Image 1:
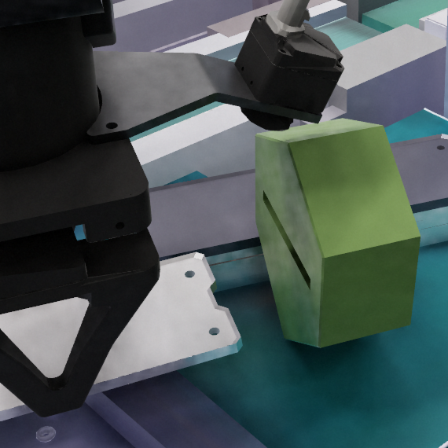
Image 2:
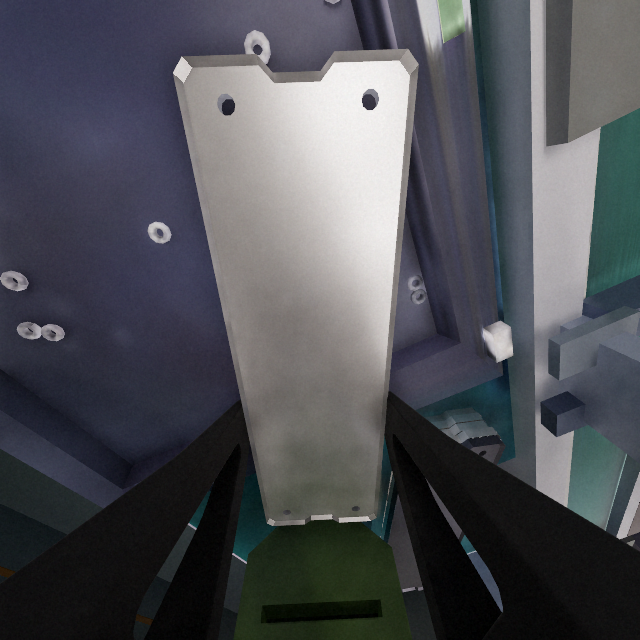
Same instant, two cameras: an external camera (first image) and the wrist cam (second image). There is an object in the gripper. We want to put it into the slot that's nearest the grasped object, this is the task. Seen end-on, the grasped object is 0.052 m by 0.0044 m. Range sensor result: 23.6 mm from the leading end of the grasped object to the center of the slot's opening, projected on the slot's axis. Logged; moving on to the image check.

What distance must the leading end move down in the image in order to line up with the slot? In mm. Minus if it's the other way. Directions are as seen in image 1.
-16.5
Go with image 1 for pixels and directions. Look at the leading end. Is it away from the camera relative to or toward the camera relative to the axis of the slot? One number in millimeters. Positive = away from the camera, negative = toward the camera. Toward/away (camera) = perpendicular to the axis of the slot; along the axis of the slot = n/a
17.8
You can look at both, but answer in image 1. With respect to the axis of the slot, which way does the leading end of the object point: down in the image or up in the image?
Up
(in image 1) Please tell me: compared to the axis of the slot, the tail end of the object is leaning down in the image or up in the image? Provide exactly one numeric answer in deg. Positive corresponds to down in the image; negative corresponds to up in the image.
2.3
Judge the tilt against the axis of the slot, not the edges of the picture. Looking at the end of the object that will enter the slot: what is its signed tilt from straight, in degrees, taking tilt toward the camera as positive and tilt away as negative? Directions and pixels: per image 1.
1.6°
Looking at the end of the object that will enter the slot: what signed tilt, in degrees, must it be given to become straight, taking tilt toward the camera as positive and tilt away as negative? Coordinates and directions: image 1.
-1.6°
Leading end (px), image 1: (222, 297)
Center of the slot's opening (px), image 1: (285, 237)
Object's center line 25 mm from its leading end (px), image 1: (156, 316)
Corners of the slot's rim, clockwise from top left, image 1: (263, 189), (310, 279), (310, 290), (263, 200)
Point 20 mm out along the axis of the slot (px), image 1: (232, 249)
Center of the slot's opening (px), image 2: (321, 611)
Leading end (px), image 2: (321, 518)
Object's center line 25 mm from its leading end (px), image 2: (320, 484)
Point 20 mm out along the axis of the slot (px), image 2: (320, 592)
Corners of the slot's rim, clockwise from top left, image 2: (262, 605), (380, 599), (383, 617), (259, 623)
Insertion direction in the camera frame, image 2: [0.03, 0.89, 0.46]
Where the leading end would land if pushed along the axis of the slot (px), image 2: (322, 542)
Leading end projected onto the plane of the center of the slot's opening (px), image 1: (283, 283)
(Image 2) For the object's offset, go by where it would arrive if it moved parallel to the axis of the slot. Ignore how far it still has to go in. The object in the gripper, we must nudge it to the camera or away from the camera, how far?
To the camera, 24.1 mm.
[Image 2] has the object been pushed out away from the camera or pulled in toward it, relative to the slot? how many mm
pushed out away from the camera, 24.1 mm
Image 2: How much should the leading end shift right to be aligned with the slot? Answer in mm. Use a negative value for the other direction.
-2.4
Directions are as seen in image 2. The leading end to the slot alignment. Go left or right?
Left
